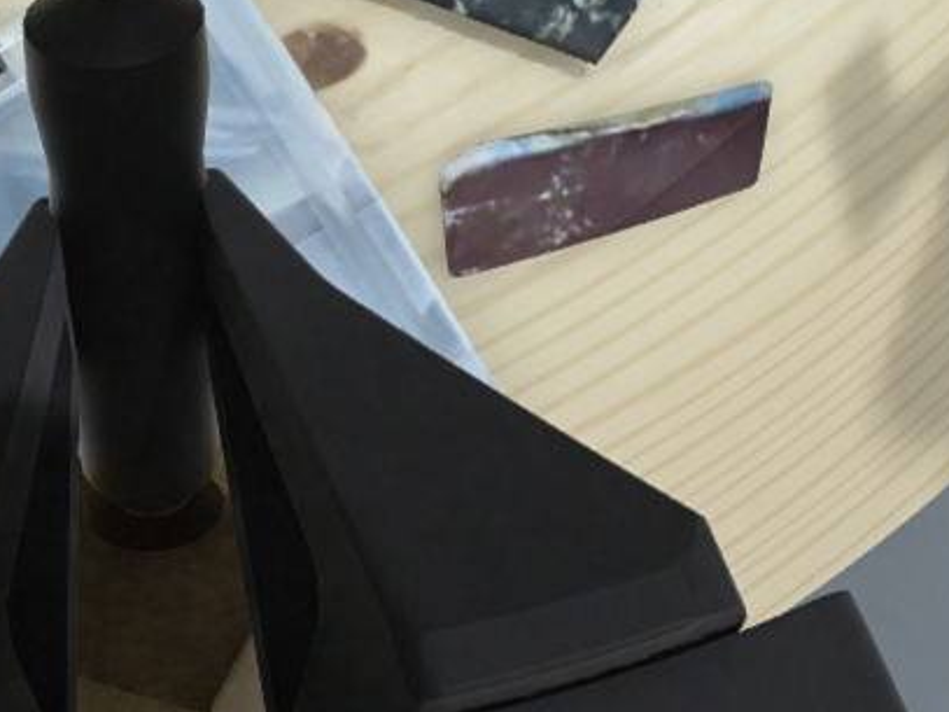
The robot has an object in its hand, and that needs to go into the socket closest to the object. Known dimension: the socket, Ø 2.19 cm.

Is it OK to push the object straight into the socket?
No. Tilt the object's back end 19° further from the camera, pivoting on its leading end. Move the object 1.6 mm nearer to the camera. Then push it straight in.
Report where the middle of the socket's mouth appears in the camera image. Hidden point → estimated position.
(154, 504)
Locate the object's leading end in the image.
(152, 479)
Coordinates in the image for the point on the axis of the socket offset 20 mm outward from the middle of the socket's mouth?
(146, 407)
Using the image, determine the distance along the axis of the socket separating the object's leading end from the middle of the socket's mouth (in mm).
4.2 mm
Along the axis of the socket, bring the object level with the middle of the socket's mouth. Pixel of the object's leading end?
(153, 498)
